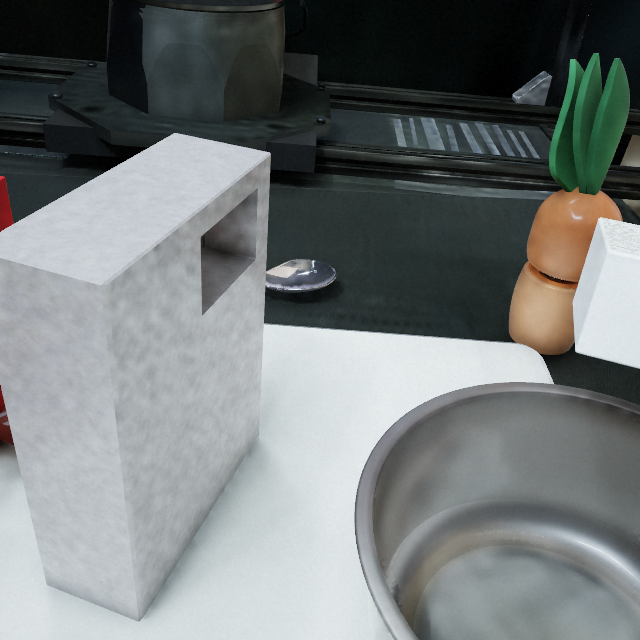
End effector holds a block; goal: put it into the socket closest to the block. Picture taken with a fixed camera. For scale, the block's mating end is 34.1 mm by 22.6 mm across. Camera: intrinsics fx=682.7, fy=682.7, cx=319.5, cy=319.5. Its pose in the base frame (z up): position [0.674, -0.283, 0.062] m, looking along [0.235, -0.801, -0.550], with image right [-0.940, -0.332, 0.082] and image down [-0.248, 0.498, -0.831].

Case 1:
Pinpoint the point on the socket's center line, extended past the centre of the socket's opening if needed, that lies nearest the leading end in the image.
[566, 332]
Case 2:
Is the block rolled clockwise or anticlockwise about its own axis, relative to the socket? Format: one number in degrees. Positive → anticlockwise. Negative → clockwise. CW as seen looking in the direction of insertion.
-11
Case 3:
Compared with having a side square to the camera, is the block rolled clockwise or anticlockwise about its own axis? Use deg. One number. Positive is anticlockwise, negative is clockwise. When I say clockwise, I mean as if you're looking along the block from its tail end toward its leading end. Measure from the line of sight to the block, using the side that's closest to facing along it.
15
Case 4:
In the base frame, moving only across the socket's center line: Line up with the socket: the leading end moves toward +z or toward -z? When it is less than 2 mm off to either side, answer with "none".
-z
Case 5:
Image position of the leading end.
[587, 280]
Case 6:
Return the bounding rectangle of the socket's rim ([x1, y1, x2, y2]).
[200, 187, 257, 316]
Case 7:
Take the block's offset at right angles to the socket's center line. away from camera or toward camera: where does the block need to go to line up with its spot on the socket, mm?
away from camera, 13.2 mm
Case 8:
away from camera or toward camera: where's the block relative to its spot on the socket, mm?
toward camera, 13.2 mm
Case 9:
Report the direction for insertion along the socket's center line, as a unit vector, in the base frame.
[1.00, 0.00, 0.00]
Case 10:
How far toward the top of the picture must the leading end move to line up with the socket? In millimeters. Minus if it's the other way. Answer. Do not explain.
-12.9
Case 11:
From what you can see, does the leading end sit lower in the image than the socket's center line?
no
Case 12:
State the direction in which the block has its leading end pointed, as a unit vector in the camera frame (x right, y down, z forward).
[-0.94, -0.25, 0.24]
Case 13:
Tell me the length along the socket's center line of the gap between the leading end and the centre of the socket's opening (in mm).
90.3
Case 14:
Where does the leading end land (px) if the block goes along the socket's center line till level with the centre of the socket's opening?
[222, 196]
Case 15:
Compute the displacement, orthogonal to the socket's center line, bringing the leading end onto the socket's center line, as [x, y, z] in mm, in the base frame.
[0.0, -5.5, -17.6]
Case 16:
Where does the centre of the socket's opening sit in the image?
[231, 249]
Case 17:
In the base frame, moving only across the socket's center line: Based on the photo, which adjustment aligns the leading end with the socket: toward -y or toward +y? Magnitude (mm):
5.5 mm -y
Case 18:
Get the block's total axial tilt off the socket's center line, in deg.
0
